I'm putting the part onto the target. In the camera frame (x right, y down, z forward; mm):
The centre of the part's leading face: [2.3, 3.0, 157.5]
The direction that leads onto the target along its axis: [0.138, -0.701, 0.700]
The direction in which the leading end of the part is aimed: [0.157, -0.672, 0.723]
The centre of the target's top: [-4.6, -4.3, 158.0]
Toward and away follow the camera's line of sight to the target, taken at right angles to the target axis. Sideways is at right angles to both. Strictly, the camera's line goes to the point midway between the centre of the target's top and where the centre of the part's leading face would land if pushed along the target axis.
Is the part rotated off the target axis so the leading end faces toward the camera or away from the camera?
away

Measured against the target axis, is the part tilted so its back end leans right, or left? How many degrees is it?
1.4 degrees left

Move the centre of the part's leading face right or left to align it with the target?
left

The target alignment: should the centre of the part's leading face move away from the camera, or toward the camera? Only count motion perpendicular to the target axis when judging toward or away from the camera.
toward
